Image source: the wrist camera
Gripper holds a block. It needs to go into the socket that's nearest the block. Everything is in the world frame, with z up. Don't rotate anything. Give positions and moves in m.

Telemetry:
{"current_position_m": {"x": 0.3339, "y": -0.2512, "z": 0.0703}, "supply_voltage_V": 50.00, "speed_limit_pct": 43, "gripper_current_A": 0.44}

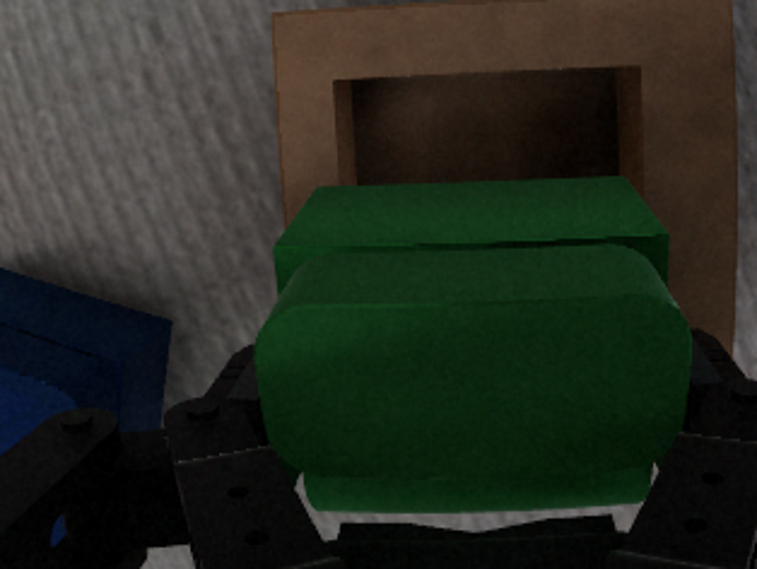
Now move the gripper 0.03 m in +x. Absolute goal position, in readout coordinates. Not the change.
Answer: {"x": 0.3639, "y": -0.2512, "z": 0.0703}
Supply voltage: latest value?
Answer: 50.00 V
